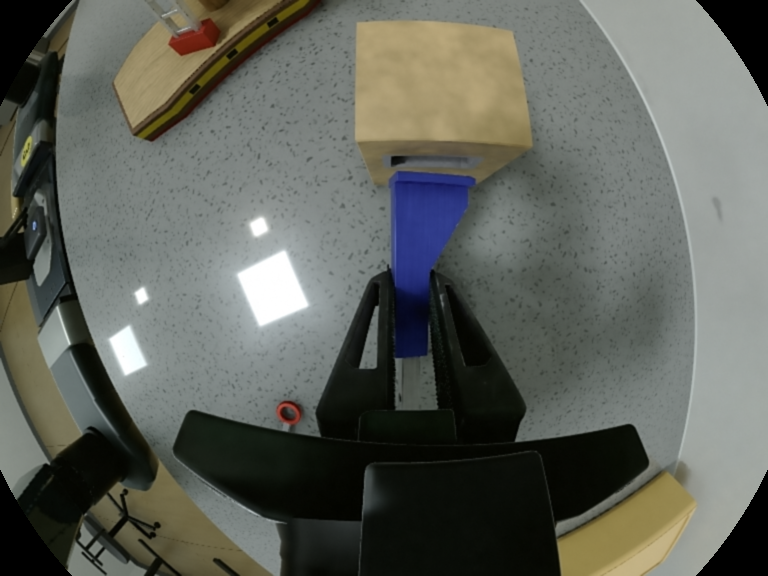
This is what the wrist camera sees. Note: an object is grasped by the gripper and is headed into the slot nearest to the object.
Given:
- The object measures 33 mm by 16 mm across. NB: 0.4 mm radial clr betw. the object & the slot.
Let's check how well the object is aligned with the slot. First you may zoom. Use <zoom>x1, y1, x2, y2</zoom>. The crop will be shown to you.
<zoom>220, 50, 600, 430</zoom>
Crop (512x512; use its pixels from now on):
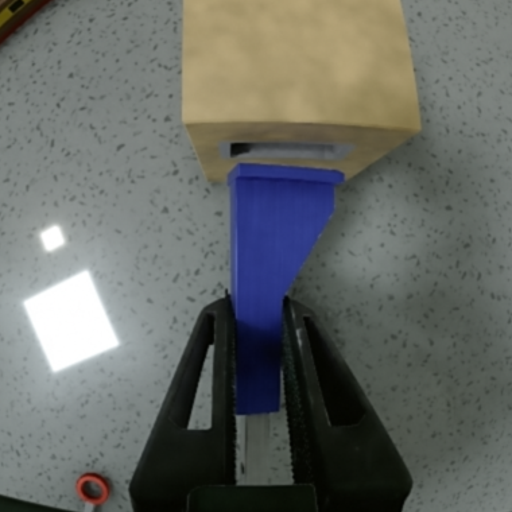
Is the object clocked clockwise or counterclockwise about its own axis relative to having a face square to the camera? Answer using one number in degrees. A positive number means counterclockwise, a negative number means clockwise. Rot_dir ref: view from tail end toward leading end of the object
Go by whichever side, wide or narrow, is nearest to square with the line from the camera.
-19.5
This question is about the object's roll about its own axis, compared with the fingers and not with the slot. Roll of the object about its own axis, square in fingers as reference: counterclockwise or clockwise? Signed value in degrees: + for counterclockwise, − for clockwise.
-11.7
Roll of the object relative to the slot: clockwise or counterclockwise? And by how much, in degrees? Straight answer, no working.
12.4 degrees clockwise
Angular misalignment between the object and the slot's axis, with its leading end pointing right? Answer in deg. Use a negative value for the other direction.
0.5
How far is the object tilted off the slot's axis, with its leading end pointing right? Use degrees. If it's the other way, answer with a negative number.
0.5
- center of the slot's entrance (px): [285, 150]
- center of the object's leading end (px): [285, 171]
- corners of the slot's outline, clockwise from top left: [229, 143], [346, 145], [332, 159], [230, 157]
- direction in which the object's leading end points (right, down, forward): [-0.01, -0.99, -0.16]
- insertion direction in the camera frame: [-0.02, -0.99, -0.16]
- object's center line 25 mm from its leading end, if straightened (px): [287, 252]
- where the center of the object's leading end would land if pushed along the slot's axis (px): [284, 150]
